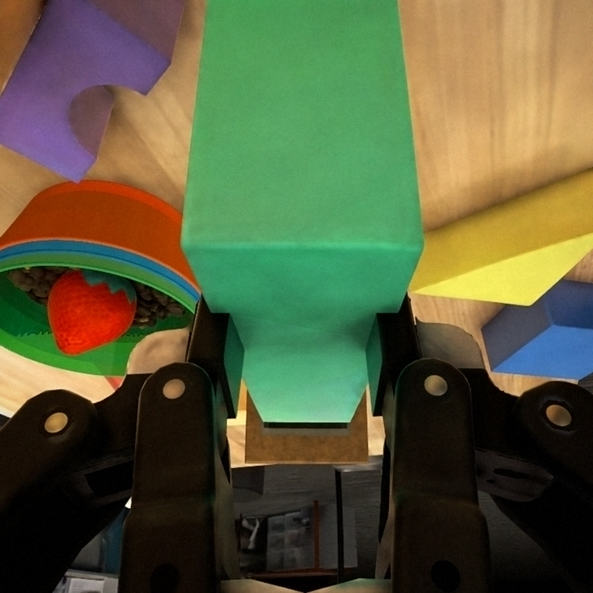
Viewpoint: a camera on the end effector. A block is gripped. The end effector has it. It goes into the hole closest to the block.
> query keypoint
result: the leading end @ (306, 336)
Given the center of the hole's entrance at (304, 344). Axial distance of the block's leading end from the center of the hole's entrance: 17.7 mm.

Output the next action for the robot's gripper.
Swing the block's back end 7° toward the bottom of the picture, pivoting on its leading end. Then push it straight in.
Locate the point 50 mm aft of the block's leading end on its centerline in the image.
(304, 291)
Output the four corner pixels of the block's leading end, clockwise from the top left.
(267, 261), (344, 260), (350, 422), (262, 422)
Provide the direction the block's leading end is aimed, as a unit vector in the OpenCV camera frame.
[0.02, 0.40, 0.92]
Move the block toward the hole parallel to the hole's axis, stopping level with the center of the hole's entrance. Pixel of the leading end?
(305, 344)
